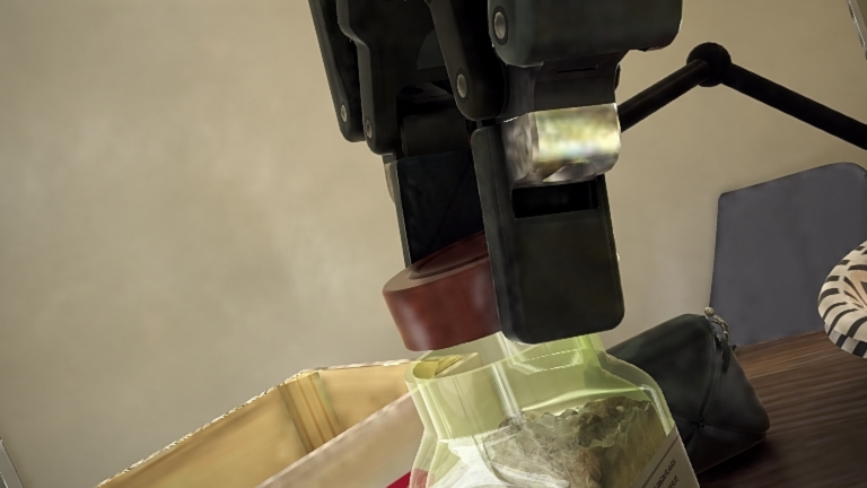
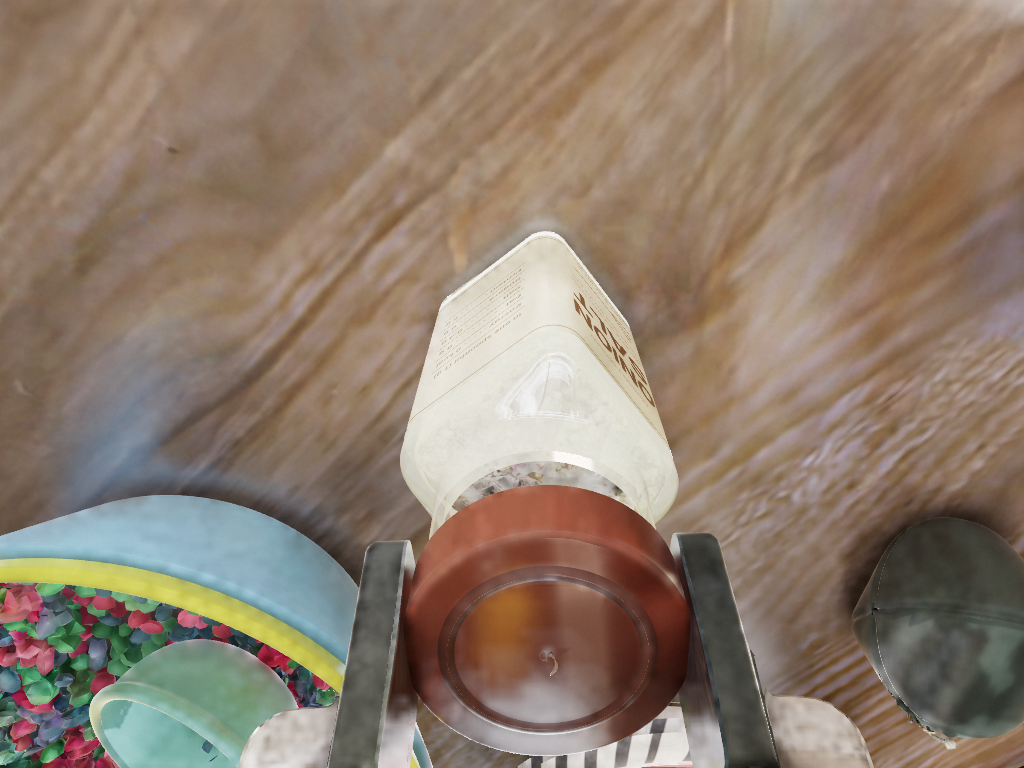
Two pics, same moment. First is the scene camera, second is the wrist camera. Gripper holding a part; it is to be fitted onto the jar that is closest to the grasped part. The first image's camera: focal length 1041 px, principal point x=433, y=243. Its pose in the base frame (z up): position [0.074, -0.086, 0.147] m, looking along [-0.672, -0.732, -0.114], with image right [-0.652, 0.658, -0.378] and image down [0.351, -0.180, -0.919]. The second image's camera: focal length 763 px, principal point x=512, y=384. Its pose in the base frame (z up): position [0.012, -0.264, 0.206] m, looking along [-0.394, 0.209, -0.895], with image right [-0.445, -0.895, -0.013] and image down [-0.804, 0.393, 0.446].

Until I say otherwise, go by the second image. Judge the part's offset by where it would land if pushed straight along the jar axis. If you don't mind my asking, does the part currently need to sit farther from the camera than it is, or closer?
closer

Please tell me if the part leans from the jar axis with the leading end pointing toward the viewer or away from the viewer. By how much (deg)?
1 degree away
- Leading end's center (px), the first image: x=511, y=300
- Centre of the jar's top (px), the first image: x=494, y=339
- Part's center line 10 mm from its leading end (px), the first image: x=491, y=254
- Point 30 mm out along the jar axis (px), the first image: x=436, y=197
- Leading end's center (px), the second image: x=545, y=599
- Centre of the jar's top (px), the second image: x=542, y=548
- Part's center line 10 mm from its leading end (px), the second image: x=546, y=643
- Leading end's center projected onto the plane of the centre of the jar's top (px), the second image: x=544, y=577
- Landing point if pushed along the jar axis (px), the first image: x=521, y=325

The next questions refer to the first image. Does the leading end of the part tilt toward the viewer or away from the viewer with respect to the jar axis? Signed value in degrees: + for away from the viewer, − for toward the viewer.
0

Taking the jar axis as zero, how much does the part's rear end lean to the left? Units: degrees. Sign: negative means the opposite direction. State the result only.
1

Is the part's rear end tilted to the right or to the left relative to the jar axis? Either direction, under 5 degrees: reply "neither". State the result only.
neither
